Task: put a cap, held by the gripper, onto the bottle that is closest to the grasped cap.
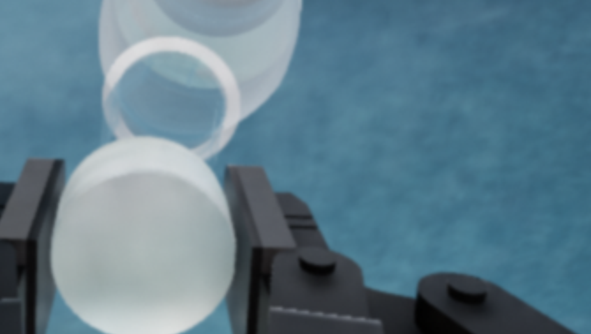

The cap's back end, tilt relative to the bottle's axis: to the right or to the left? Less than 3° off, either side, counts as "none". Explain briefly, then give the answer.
Leading end at (143, 213)
10 mm back along its center line: (143, 239)
If it were straight, that would be at (133, 242)
The difference has a component of 8.1 px to the right
At about 5.77 px/mm, that's 8.1 / 5.77 = 1.4 mm
Its back end leans asin(1.4 / 10) = 8° that way, so its leading end points to the left
Final answer: Right

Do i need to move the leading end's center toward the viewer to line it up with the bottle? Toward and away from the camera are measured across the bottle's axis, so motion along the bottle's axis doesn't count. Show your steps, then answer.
Leading end at (143, 213), bottle at (159, 135)
Gap along the axis ≈ 17.8 mm
Pushed straight on, it lands at (157, 170)
Its miss has a component of 33.4 px away from the viewer
Scale that way ≈ 4.41 px/mm
Offset = 33.4 / 4.41 = 7.6 mm
Final answer: Yes

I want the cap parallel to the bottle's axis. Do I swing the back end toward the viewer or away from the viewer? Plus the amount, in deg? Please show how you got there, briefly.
Leading end at (143, 213)
10 mm back along its center line: (143, 239)
If it were straight, that would be at (133, 242)
The difference has a component of 5.5 px toward the viewer
At about 5.01 px/mm, that's 5.5 / 5.01 = 1.1 mm
Its back end leans asin(1.1 / 10) = 6° that way, so its leading end points away from the viewer
Final answer: Away, 6°

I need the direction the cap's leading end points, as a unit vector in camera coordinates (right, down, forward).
[-0.02, -0.22, 0.98]

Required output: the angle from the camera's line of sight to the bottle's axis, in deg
26°

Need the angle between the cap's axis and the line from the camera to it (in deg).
26°
